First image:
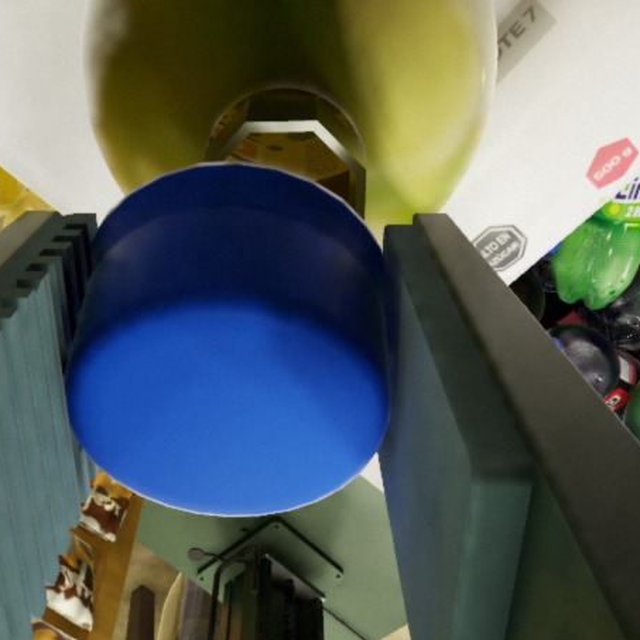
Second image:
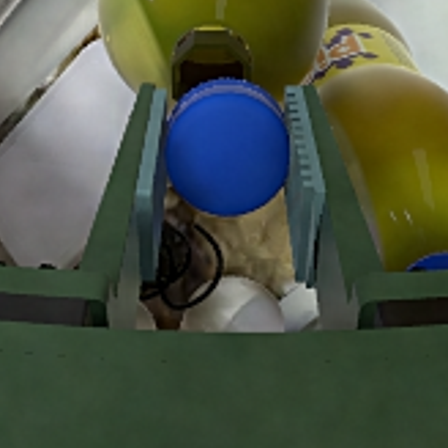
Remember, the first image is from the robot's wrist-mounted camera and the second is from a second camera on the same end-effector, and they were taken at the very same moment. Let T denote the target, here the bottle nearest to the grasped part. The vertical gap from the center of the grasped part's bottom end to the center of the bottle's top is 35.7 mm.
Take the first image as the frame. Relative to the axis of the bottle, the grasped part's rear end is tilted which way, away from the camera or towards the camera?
away

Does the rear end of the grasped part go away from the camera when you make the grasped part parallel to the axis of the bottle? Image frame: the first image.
no

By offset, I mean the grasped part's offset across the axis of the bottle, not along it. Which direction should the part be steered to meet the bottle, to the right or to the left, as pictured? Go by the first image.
It should be steered to the right.

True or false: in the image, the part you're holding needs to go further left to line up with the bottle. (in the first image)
False

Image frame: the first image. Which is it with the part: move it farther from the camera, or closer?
Move it farther from the camera, 2.3 mm.
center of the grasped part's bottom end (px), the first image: (237, 297)
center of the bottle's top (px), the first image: (281, 205)
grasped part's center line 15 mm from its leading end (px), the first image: (228, 400)
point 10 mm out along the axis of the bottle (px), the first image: (280, 231)
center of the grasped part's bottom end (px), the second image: (227, 141)
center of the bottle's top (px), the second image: (211, 82)
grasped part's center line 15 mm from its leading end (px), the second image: (228, 153)
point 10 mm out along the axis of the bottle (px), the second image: (211, 94)
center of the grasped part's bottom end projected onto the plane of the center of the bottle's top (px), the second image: (225, 90)
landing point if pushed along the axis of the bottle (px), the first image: (252, 187)
